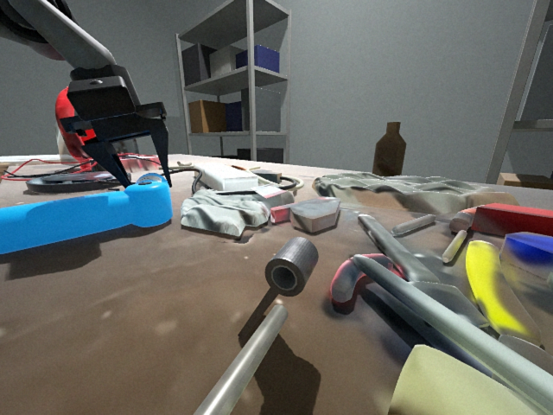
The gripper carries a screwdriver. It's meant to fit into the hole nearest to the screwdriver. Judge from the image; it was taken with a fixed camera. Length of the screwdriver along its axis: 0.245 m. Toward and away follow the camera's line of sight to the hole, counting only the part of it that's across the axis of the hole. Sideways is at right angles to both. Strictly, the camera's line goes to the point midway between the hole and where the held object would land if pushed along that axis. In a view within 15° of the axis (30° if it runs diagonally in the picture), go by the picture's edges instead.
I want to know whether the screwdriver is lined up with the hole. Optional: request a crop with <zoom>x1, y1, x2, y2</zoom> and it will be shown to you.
<zoom>230, 230, 400, 400</zoom>
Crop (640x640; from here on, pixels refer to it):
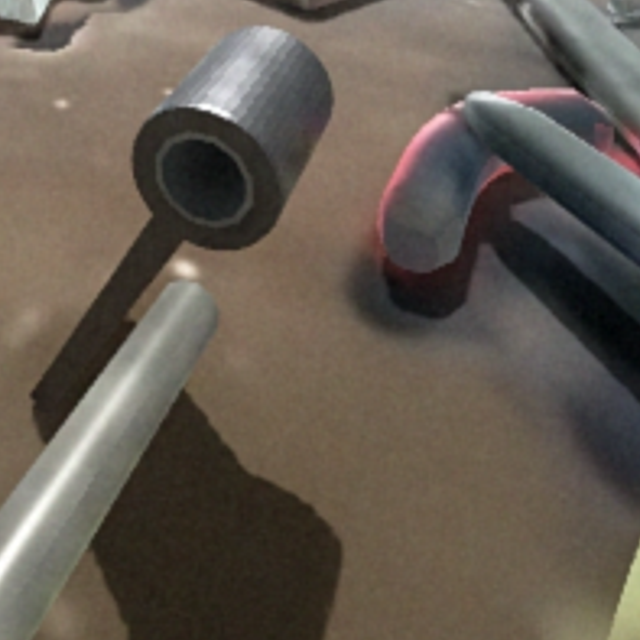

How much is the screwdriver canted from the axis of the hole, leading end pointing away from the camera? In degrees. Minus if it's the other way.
7

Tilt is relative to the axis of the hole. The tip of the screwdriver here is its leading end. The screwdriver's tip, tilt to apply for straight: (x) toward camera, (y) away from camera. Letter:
x

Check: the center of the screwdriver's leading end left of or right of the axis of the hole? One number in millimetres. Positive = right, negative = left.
5

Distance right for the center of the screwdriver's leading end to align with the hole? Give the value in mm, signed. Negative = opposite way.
-5
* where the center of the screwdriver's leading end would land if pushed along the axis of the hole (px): (247, 210)
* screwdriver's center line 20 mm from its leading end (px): (56, 507)
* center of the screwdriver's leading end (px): (189, 310)
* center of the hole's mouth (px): (202, 180)
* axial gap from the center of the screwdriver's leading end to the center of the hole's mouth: 14 mm
